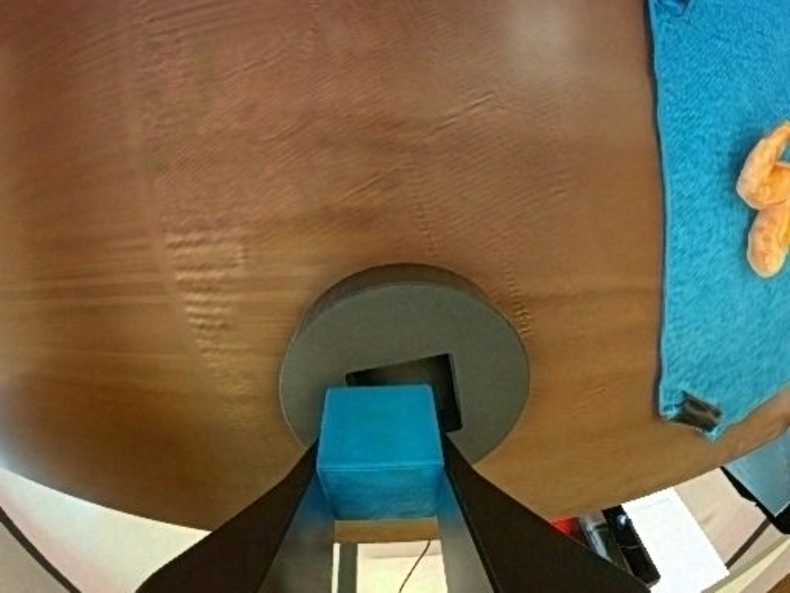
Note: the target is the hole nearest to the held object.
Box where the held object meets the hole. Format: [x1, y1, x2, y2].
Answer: [220, 250, 560, 590]
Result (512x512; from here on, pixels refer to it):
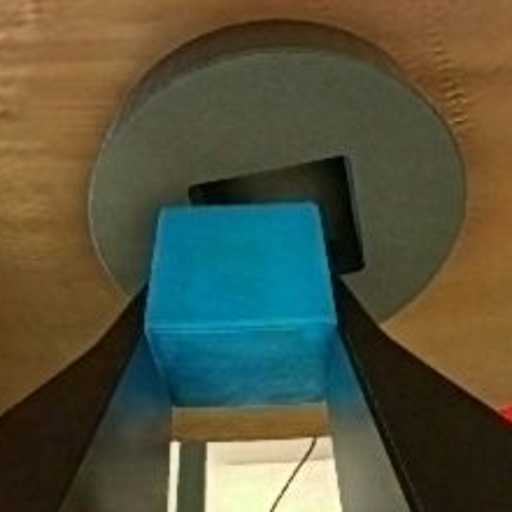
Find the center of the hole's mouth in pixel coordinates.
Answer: [281, 232]
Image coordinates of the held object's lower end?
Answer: [242, 253]
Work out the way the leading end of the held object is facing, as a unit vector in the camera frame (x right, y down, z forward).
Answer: [-0.04, -0.48, 0.88]
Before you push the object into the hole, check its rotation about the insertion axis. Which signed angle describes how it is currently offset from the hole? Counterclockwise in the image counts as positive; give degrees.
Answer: -10.3°
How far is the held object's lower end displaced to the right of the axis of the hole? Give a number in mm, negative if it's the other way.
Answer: -9
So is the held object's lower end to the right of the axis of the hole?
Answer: No
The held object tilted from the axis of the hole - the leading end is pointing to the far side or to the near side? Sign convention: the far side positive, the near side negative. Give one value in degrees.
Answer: -7.0
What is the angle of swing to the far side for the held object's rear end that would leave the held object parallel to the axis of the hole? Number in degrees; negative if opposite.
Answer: -7.0
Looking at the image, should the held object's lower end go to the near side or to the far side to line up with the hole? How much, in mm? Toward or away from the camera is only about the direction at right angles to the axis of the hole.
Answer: 2 mm to the far side
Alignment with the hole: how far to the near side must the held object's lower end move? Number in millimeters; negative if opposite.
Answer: -2
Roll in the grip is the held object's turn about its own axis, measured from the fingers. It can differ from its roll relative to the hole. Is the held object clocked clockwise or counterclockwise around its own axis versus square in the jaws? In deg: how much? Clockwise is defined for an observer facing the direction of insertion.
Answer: 1.4° clockwise
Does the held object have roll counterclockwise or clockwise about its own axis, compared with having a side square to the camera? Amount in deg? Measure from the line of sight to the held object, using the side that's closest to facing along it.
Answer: 2.1° counterclockwise
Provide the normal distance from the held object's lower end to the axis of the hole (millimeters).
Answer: 9
